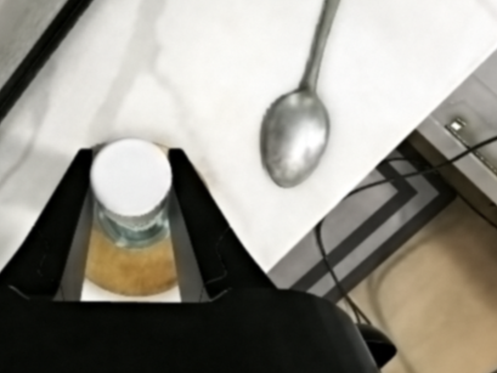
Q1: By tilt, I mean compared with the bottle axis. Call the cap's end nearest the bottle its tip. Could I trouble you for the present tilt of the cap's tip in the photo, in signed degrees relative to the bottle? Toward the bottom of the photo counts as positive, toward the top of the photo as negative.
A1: +7°

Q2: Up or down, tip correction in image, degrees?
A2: Up 7°

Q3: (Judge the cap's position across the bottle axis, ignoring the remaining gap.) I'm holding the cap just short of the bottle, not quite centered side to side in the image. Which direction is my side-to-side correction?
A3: Rightward.

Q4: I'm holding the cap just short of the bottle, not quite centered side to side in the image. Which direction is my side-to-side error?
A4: Leftward.

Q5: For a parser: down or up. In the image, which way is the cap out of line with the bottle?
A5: up

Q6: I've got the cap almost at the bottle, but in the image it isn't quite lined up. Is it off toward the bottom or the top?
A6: top

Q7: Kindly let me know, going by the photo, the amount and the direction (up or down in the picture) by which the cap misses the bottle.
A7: Up, 5 mm
